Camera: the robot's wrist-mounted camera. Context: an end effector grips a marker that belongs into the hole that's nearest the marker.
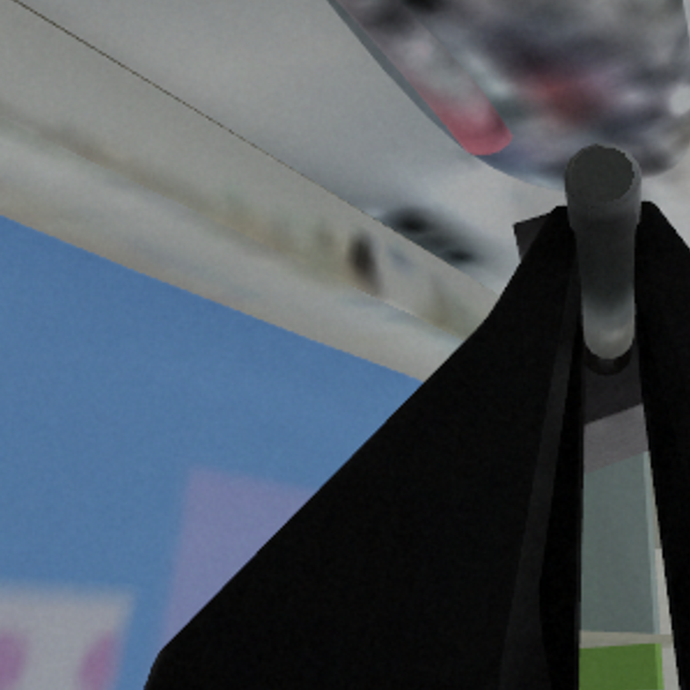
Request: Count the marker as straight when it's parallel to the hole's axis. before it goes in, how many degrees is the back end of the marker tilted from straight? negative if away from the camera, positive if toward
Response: +4.1°
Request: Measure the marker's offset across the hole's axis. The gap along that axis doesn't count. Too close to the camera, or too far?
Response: Too close.
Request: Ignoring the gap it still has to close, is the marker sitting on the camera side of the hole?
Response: Yes
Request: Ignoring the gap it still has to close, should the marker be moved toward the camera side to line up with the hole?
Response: No
